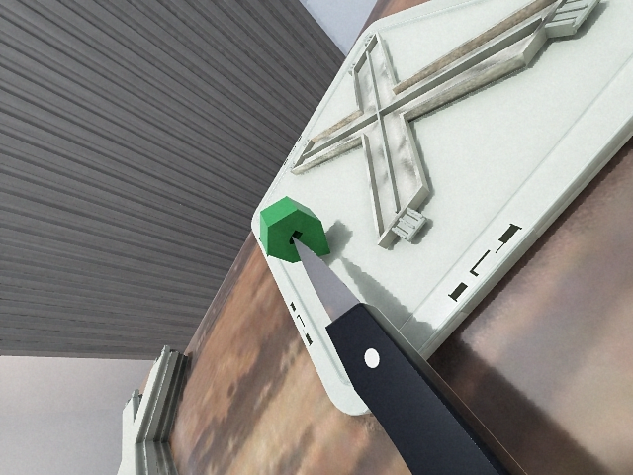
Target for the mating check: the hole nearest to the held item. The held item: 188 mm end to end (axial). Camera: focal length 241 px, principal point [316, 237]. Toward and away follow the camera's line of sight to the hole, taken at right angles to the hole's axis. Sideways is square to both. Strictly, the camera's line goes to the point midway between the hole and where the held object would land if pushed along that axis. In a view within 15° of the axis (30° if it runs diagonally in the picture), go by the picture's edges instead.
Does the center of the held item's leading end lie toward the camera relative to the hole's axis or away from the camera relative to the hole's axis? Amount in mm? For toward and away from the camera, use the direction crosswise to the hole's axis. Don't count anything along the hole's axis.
toward, 2.4 mm

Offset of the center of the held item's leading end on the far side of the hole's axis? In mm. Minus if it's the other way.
-2.4

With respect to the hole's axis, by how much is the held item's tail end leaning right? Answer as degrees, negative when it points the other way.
1

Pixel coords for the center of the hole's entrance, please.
[294, 238]

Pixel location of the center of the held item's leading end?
[292, 236]

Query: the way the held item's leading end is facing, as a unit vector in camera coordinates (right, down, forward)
[-0.41, -0.49, 0.77]

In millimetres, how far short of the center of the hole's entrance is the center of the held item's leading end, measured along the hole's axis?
0.4 mm

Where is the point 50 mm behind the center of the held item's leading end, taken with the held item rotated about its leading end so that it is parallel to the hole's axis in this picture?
[326, 289]

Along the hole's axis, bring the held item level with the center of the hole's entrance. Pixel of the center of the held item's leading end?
[292, 236]
